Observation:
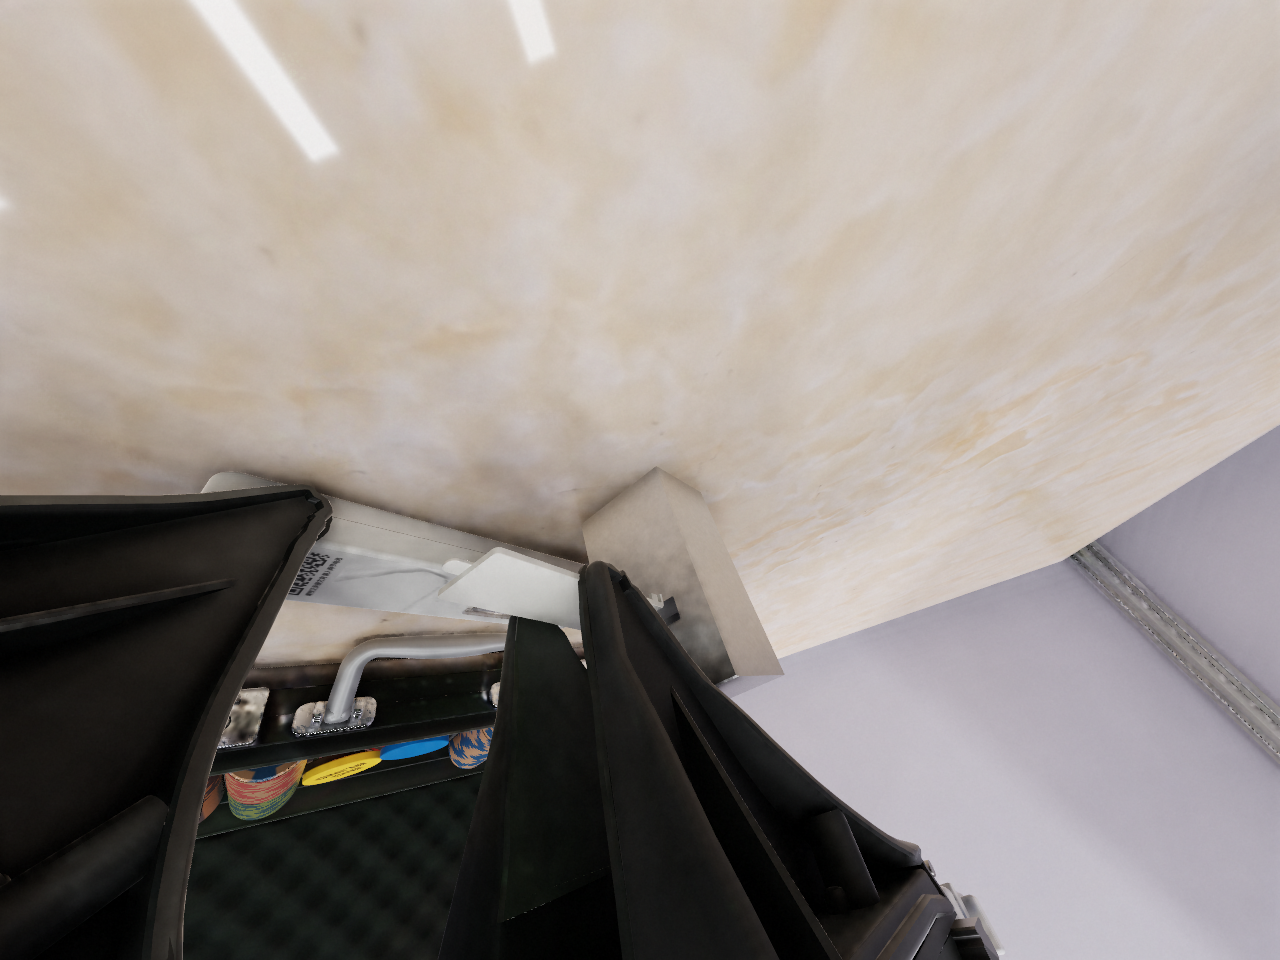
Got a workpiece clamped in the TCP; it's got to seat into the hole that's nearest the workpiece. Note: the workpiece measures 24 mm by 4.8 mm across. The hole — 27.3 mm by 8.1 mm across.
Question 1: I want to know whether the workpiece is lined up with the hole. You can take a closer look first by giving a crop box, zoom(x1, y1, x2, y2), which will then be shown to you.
zoom(360, 470, 770, 880)
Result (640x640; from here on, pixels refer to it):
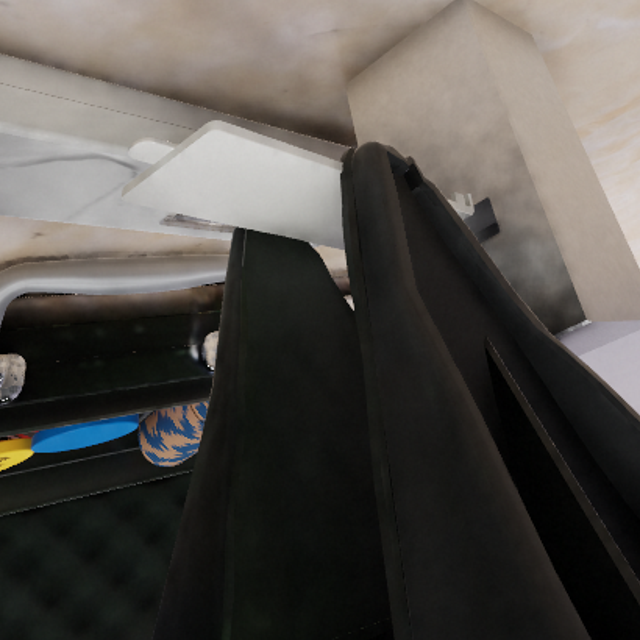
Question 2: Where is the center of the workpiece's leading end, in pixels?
[429, 228]
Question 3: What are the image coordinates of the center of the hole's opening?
[448, 240]
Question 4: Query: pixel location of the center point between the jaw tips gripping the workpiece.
[359, 202]
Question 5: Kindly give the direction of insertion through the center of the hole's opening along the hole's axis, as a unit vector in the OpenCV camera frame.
[0.63, 0.33, 0.70]
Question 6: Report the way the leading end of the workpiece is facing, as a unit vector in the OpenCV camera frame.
[0.63, 0.41, 0.66]
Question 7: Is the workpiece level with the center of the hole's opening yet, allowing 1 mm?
No
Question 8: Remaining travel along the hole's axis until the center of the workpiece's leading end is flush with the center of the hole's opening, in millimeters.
9.6 mm
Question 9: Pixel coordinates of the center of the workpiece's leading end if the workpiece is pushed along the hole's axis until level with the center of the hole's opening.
[457, 232]
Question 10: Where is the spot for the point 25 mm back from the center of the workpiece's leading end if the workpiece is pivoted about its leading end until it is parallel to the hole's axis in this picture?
[342, 215]
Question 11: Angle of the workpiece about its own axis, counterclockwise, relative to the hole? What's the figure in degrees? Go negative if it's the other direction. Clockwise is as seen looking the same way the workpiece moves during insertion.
-2
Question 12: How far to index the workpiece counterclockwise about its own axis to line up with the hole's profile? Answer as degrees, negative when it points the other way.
2
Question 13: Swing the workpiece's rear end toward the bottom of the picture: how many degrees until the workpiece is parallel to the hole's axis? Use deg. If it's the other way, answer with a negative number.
5
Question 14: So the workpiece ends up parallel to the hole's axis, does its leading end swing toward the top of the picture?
Yes
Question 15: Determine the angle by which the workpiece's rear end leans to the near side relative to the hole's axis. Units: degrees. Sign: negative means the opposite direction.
-1
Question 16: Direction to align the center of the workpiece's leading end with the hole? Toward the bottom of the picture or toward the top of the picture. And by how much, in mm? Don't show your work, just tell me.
2.0 mm down
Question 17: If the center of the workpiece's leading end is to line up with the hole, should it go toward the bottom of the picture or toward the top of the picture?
Down
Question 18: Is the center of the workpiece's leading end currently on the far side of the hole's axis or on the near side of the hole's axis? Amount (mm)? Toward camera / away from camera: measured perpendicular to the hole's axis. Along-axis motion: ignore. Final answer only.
2.4 mm to the near side
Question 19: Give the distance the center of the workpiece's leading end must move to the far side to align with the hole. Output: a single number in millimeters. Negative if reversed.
2.4
